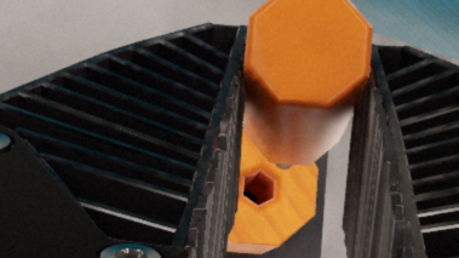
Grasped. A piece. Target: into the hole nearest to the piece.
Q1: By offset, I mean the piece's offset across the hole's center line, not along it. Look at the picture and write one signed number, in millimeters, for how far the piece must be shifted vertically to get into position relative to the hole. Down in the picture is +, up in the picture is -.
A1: +3.2 mm

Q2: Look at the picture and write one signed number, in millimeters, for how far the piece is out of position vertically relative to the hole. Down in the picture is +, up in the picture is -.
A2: -3.2 mm

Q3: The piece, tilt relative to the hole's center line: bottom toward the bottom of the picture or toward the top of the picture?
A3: down

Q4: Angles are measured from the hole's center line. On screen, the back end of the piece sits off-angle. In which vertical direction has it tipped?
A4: Up

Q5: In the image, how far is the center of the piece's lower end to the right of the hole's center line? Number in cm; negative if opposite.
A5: +0.29

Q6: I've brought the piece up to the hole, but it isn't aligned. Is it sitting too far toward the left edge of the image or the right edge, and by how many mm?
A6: The right edge, 2.9 mm

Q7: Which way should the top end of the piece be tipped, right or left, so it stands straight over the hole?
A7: It should be tipped right.
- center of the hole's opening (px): x=260, y=186
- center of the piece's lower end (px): x=284, y=160
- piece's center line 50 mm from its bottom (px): x=293, y=115
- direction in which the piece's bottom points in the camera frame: [-0.07, 0.21, 0.97]
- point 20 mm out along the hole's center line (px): x=269, y=177
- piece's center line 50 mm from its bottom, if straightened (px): x=317, y=126
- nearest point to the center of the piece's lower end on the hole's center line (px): x=267, y=178
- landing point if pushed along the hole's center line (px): x=275, y=170
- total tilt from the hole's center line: 4°
